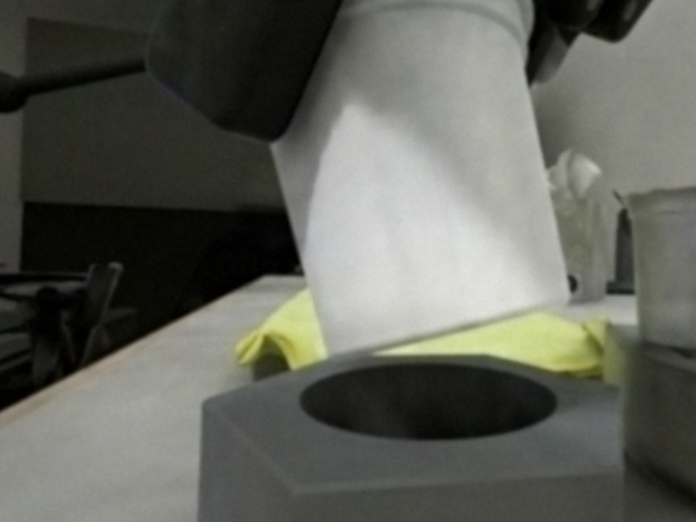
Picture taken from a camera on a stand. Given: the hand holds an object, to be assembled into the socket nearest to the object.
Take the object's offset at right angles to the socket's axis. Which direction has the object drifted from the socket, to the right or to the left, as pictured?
It has drifted to the right.

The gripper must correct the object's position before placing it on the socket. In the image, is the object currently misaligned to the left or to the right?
To the right

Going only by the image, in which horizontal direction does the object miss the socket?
Rightward

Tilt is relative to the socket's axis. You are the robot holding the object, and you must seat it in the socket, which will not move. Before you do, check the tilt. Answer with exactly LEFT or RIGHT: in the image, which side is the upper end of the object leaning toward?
LEFT

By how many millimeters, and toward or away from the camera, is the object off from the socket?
5.0 mm toward the camera.

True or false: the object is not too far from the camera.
True

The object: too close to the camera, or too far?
Too close

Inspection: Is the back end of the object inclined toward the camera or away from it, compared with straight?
The back end is inclined 8° away from the camera.

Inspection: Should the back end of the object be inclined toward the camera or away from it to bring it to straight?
The back end should be inclined 8° toward the camera.
